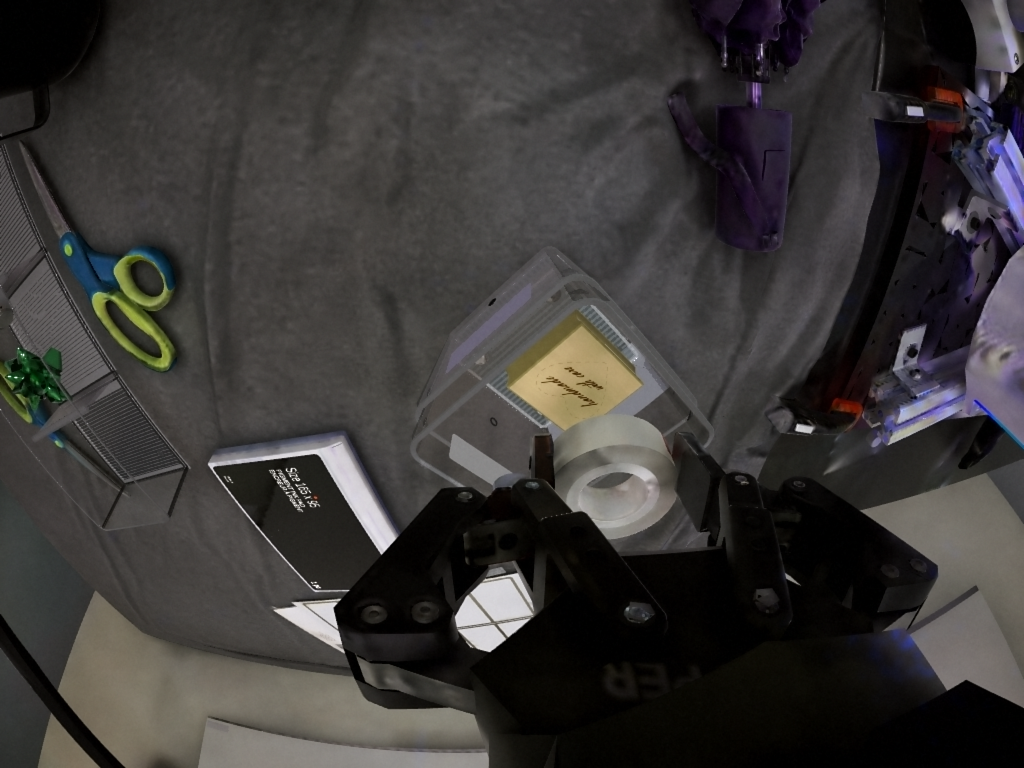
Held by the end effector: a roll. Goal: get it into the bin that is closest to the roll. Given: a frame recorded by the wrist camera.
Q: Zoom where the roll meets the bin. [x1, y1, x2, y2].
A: [140, 0, 760, 620]
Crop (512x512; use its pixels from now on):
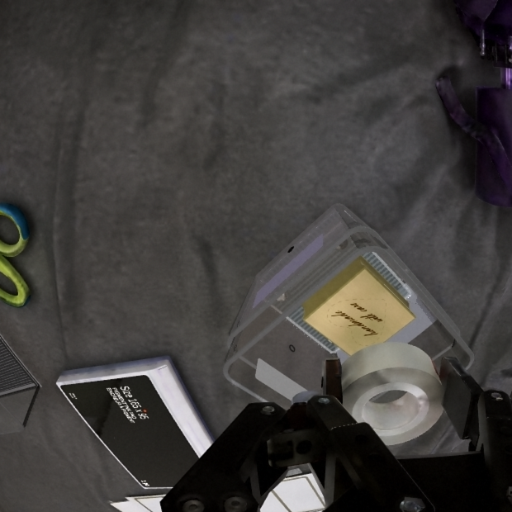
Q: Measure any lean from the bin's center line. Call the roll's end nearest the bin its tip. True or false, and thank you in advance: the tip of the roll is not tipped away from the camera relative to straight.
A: False
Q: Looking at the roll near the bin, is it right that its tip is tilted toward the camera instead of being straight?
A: No
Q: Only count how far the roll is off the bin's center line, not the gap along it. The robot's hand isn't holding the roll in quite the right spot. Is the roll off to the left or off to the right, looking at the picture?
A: It's off to the right.
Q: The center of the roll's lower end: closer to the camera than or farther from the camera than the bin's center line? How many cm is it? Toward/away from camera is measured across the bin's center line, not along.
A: farther, 1.1 cm
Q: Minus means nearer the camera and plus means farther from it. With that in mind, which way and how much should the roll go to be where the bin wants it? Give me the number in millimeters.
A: -11 mm
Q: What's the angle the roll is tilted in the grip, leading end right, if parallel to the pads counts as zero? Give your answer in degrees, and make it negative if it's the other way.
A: -1.3
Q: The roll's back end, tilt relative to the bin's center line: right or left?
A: left
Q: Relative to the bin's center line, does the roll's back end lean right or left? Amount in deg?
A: left, 3.6°
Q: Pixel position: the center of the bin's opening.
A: x=356, y=368
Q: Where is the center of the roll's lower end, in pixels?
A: x=385, y=383
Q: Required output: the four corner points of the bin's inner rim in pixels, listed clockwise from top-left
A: x=221, y=372, x=372, y=244, x=474, y=361, x=344, y=445
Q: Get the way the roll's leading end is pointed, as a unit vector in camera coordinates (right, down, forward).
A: [0.02, -0.53, 0.85]
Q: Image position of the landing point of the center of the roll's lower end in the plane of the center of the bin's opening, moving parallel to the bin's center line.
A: x=383, y=376
